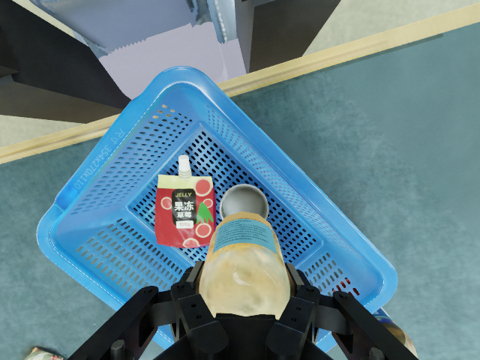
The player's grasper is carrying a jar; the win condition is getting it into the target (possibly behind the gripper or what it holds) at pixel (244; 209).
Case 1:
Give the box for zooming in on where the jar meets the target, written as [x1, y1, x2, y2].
[160, 120, 360, 320]
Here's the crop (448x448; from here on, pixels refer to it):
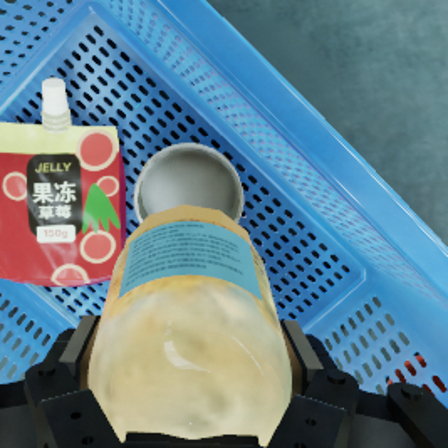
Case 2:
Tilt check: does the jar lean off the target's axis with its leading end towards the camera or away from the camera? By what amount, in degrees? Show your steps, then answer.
Leading end at (189, 265)
50 mm back along its center line: (189, 348)
If it were straight, that would be at (190, 333)
The difference has a component of 16.6 px away from the camera
At about 2.51 px/mm, that's 16.6 / 2.51 = 6.6 mm
Its tail end leans asin(6.6 / 50) = 8° that way, so its leading end points towards the camera
Answer: Towards, 8 deg
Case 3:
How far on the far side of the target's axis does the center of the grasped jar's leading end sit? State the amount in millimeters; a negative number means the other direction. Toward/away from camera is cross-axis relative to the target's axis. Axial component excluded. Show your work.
Leading end at (189, 265), target at (188, 200)
Gap along the axis ≈ 78.8 mm
Pushed straight in, it lands at (188, 206)
Its miss has a component of 5.5 px away from the camera
Scale that way ≈ 1.51 px/mm
Offset = 5.5 / 1.51 = 3.6 mm
Answer: 3.6
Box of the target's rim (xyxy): [138, 151, 239, 248]
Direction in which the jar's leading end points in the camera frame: [0.02, -0.32, 0.95]
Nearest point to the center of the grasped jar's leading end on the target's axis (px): (189, 258)
